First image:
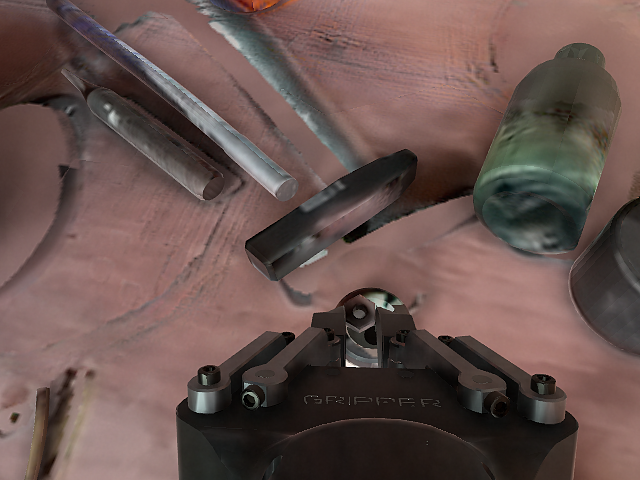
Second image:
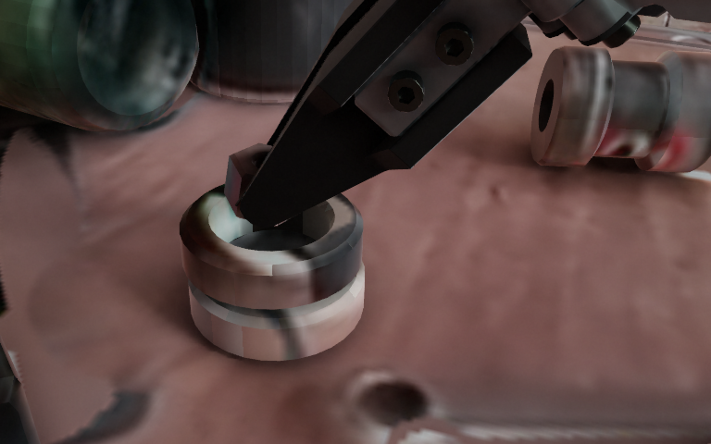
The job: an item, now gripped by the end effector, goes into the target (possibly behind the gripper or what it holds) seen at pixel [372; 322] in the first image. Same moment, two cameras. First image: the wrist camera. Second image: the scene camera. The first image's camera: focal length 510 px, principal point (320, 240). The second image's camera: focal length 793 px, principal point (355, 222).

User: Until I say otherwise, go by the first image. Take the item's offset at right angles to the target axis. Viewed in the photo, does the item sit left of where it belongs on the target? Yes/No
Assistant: Yes
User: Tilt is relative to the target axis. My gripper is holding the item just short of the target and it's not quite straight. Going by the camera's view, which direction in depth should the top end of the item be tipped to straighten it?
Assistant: Away from the camera
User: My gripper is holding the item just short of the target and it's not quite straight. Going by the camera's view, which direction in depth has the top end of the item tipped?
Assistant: Toward the camera
